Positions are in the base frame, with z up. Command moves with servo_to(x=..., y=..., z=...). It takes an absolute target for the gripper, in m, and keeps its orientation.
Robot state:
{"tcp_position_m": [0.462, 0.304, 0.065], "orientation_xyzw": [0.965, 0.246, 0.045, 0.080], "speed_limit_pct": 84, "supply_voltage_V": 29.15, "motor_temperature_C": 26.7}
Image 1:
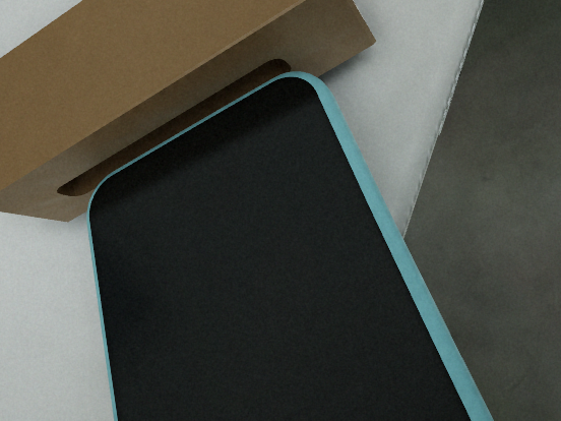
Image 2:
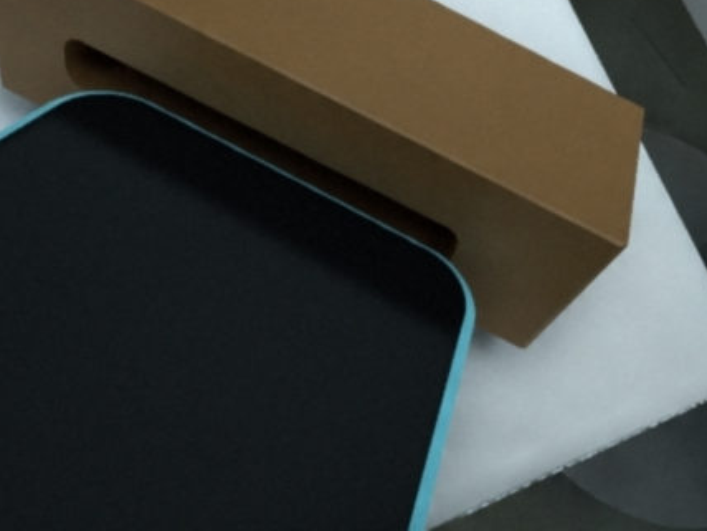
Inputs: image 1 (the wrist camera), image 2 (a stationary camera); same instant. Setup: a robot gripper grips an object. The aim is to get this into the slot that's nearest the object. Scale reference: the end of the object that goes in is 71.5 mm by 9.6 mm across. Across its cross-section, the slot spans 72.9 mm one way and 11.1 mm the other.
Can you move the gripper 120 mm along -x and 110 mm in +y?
servo_to(x=0.342, y=0.414, z=0.065)
